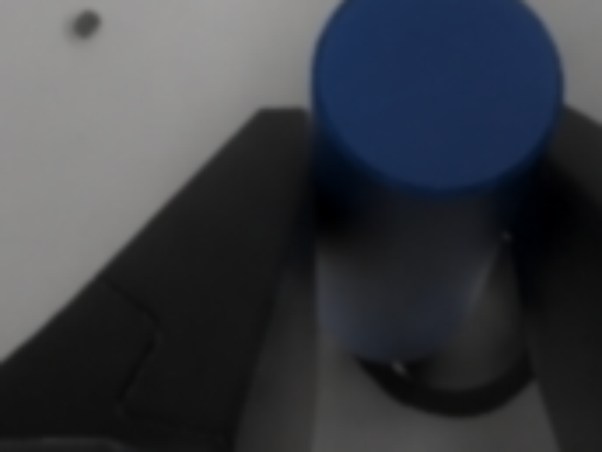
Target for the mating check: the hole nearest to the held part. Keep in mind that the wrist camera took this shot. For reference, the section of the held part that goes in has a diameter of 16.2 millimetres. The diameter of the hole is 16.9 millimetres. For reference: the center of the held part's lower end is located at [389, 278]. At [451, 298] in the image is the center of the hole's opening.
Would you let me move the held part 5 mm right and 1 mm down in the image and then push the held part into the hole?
Not yet. Swing the held part's back end 17° left and 3° down in the image, pivoting on its leading end. Then make that move, and guide it straight in.

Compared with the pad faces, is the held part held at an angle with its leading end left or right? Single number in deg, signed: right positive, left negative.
0
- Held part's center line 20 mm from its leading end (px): [404, 214]
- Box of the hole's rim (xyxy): [365, 211, 540, 390]
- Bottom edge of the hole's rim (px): [456, 391]
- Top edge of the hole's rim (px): [446, 210]
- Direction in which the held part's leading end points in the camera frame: [0.01, 0.47, 0.88]
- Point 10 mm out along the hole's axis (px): [429, 277]
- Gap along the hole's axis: 4 mm
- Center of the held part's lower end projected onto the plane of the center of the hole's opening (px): [399, 286]
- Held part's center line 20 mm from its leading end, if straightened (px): [333, 229]
